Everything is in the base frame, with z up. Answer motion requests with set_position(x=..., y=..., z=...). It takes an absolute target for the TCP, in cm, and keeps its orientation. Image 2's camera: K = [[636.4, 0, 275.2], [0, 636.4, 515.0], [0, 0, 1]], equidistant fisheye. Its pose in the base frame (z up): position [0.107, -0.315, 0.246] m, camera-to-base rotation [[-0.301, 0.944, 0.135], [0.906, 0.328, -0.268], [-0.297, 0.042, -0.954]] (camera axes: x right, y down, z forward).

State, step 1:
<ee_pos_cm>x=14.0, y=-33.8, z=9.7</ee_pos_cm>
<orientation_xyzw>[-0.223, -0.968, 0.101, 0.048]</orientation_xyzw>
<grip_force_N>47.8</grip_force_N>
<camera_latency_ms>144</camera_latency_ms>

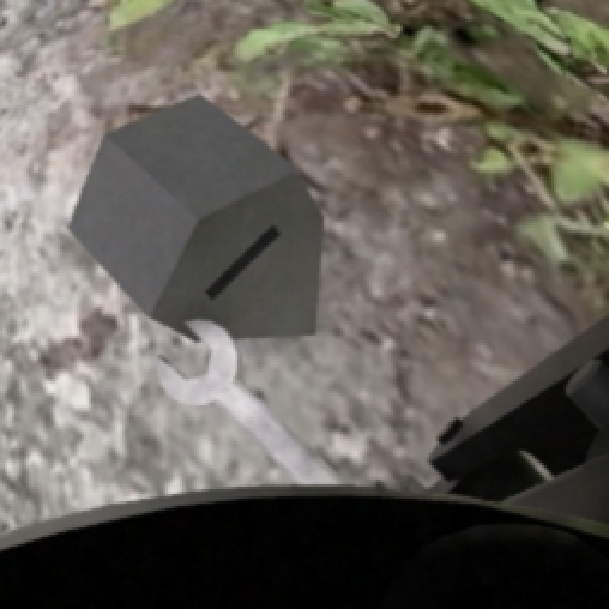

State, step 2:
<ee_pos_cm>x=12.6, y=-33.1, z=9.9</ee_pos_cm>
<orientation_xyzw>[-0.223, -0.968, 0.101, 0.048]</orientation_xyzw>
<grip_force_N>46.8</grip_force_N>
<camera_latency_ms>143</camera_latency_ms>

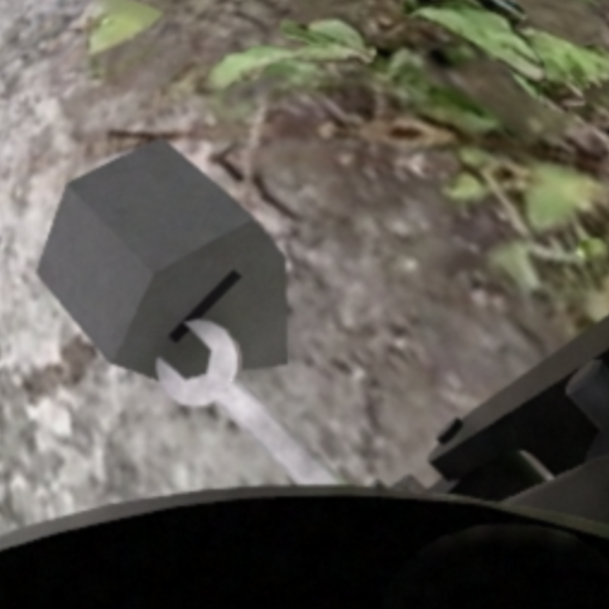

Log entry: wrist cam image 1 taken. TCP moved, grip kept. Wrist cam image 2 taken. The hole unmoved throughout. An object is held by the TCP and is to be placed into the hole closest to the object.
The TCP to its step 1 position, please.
set_position(x=14.0, y=-33.8, z=9.7)

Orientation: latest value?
[-0.223, -0.968, 0.101, 0.048]
